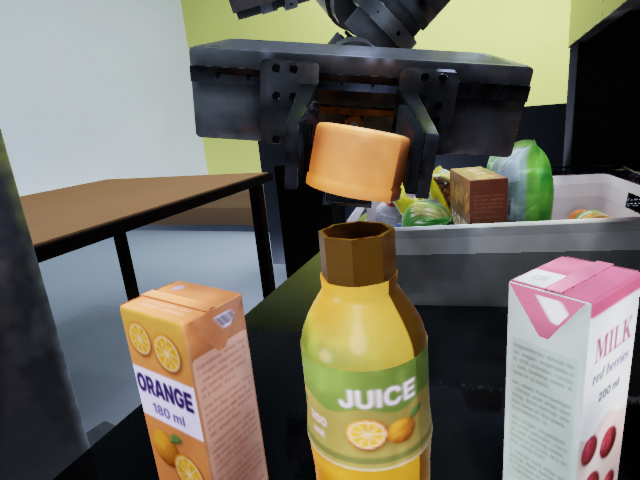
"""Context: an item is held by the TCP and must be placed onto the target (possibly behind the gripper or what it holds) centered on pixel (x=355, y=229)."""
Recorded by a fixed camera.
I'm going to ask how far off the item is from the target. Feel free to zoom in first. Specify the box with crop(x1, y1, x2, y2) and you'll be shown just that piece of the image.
crop(260, 60, 450, 250)
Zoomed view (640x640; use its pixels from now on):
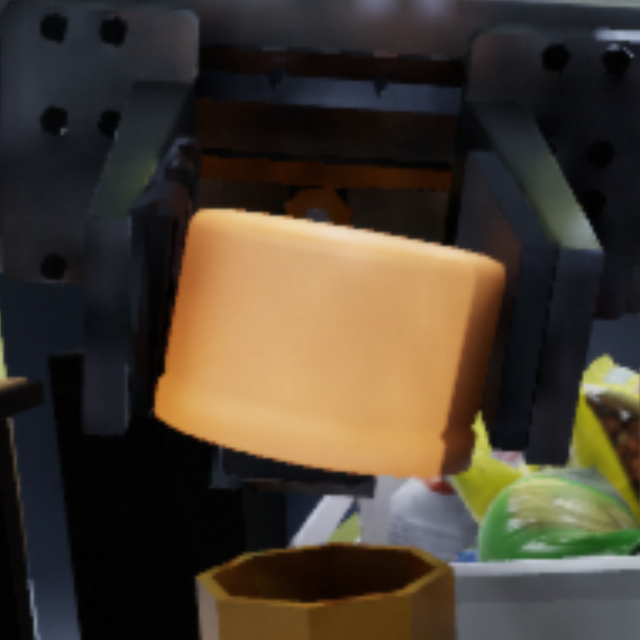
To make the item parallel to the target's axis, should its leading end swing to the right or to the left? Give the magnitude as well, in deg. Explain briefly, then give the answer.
Leading end at (311, 434)
10 mm back along its center line: (331, 331)
If it were straight, that would be at (304, 330)
The difference has a component of 26.5 px to the right
At about 10.58 px/mm, that's 26.5 / 10.58 = 2.5 mm
Its rear end leans asin(2.5 / 10) = 14° that way, so its leading end points to the left
=> right, 14 degrees
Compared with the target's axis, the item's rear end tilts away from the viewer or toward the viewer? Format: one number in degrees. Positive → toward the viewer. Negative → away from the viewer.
1
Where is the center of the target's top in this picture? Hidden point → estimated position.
(321, 571)
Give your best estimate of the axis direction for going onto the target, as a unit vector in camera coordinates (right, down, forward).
[0.09, 0.96, 0.27]
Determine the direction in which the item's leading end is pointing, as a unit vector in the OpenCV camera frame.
[-0.16, 0.94, 0.30]
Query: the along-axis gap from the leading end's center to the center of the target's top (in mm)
13.8 mm
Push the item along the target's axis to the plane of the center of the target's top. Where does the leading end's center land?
(321, 571)
